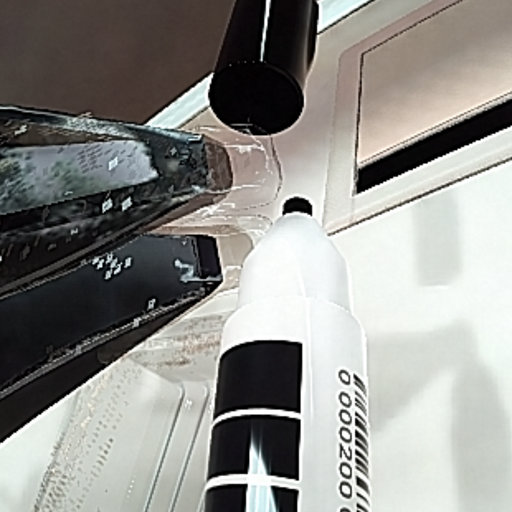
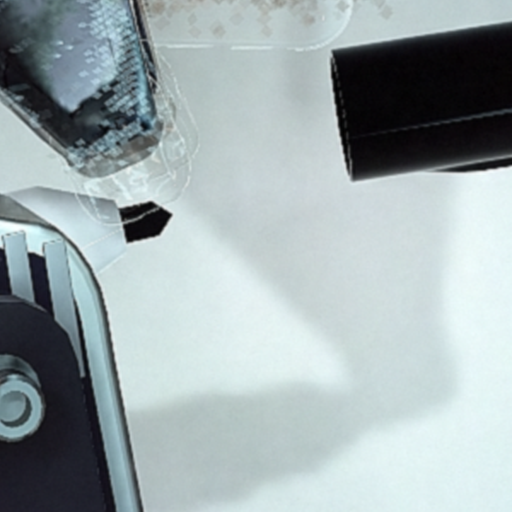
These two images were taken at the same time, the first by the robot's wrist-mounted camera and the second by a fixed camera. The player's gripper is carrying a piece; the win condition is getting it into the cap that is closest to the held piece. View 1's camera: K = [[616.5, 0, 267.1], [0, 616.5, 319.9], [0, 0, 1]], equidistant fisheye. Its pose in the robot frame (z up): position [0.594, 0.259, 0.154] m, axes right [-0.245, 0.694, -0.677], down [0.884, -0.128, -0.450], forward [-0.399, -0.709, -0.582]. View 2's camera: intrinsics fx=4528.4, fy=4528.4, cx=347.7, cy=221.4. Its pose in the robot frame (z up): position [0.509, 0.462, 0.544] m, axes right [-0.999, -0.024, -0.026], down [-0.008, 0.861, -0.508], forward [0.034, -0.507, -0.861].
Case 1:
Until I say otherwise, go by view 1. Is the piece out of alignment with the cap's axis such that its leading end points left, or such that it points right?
left

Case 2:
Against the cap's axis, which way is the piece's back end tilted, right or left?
right

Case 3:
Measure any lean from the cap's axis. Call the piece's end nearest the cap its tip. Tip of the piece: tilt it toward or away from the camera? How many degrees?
Toward, 5°

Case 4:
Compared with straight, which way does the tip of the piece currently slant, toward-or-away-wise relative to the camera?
Away from the camera
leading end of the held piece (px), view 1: (297, 197)
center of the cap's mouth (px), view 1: (255, 100)
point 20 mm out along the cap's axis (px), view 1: (237, 191)
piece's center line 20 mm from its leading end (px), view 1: (294, 317)
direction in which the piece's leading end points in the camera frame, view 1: [0.05, -0.80, 0.60]
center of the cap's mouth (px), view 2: (340, 116)
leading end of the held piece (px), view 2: (172, 214)
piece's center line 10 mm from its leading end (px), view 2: (85, 234)
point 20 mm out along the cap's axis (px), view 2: (162, 144)
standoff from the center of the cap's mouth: 20.0 mm
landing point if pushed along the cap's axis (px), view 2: (350, 186)
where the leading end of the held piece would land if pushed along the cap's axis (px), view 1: (307, 105)

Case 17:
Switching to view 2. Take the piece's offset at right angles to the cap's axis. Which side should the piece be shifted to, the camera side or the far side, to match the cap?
The camera side, 1.9 mm.

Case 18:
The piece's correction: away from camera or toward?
Toward the camera.
